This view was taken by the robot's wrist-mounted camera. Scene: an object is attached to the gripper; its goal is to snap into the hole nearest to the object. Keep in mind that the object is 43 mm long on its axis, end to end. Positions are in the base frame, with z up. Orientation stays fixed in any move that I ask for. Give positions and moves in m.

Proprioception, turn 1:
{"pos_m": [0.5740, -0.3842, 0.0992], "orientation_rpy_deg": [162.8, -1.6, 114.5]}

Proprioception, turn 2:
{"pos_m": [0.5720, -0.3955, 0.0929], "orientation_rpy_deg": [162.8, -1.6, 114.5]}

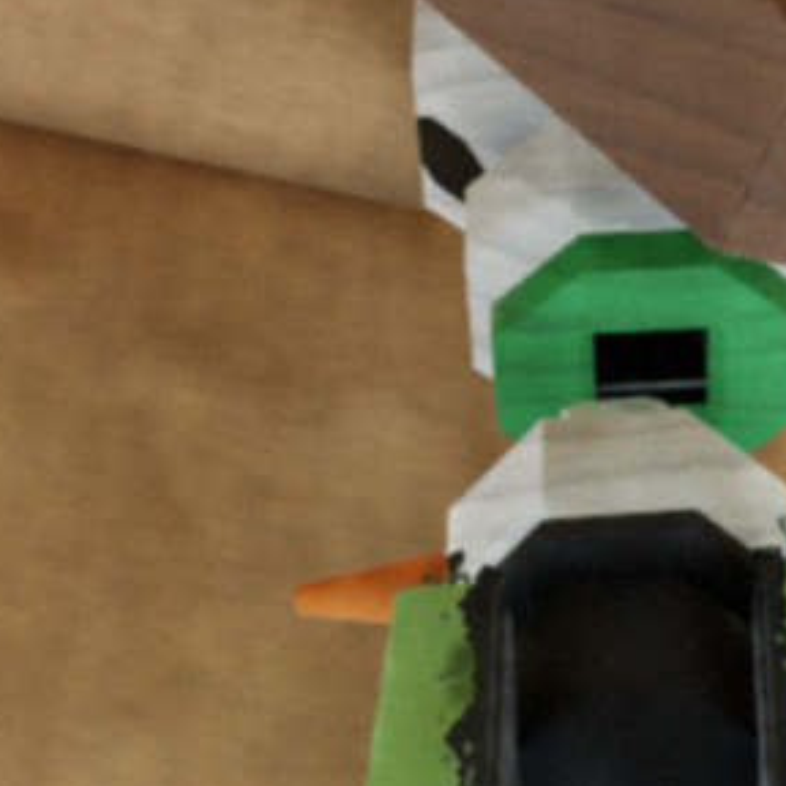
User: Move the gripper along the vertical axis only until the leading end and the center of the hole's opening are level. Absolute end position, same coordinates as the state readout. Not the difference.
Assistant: [0.5720, -0.3955, 0.0875]
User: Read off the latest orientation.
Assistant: [162.8, -1.6, 114.5]
